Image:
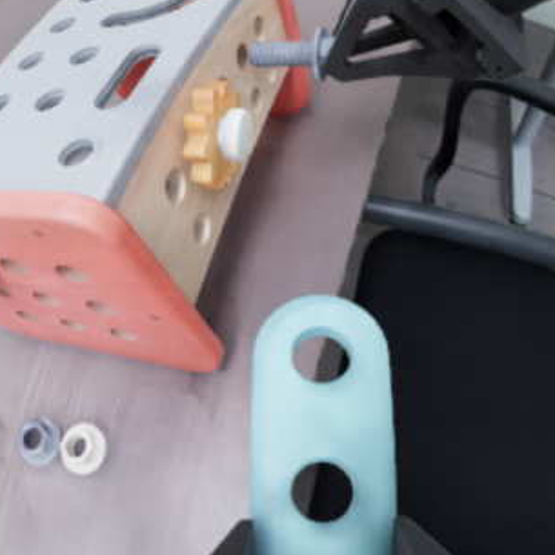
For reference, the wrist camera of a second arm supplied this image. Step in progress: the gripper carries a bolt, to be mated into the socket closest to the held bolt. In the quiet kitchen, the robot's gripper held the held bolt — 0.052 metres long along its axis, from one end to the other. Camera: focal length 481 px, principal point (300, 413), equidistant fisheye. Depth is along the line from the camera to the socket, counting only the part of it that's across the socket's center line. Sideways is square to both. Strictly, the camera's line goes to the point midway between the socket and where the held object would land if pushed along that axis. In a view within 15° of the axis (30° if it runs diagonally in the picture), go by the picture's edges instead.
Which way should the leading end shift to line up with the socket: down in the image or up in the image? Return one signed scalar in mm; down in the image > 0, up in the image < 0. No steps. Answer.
1.6
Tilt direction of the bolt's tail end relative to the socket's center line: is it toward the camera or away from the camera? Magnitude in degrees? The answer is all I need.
away, 1.9°
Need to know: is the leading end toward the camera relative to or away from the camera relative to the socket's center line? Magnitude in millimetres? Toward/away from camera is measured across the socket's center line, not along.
Can't tell exactly from this view: probably between 6.0 mm toward and 6.0 mm away. A closer look or another angle would help.
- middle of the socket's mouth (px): (242, 57)
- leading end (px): (252, 54)
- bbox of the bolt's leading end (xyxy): [248, 42, 256, 65]
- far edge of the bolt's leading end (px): (256, 53)
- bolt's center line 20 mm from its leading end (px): (286, 53)
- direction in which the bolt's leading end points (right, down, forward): [-0.97, -0.17, 0.18]
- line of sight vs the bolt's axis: 70.3°
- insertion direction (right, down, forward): [-0.96, -0.17, 0.23]
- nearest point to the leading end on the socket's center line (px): (250, 56)
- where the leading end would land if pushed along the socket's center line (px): (244, 54)
